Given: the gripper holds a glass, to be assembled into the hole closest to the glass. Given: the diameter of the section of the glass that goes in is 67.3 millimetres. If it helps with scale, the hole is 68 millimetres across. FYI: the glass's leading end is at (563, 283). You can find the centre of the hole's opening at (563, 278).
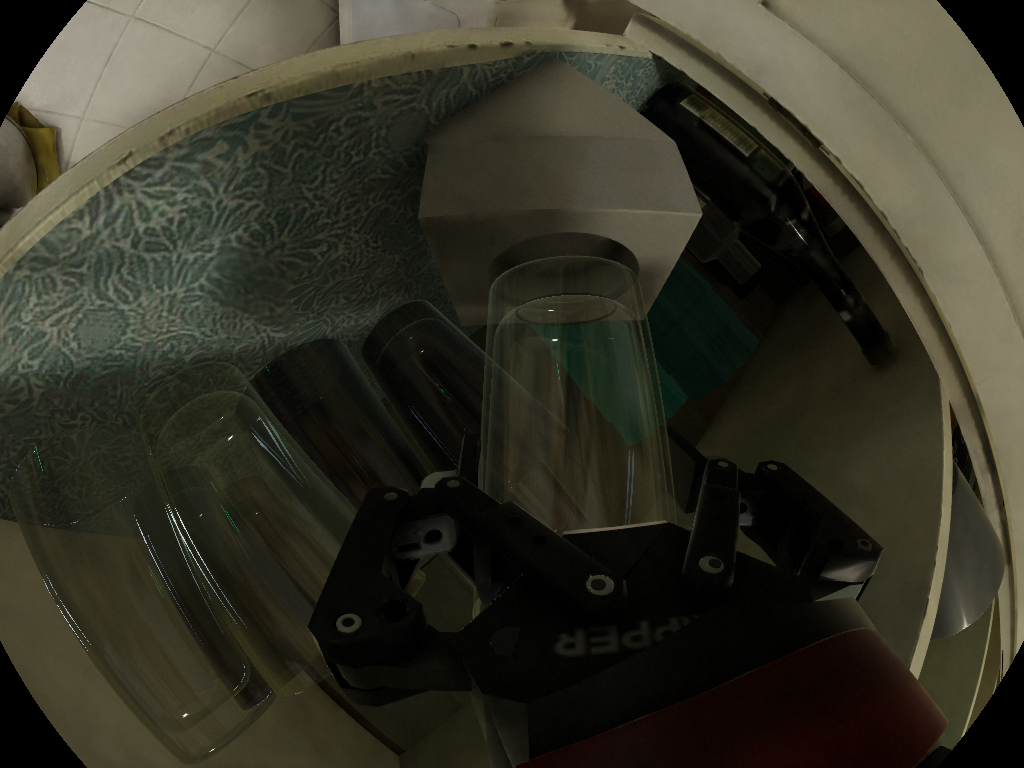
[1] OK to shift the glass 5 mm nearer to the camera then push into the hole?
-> No. That move goes the wrong way. Swing the glass's back end 8.9° nearer to the camera, pivoting on its leading end. Shift the glass 5 mm further from the camera. Then guide it straight in.
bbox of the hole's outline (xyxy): [486, 232, 639, 312]
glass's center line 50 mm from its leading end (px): (571, 401)
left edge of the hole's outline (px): (487, 286)
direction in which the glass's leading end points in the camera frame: [-0.04, -0.99, 0.12]
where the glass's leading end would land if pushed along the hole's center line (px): (562, 273)
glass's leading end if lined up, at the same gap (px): (564, 289)
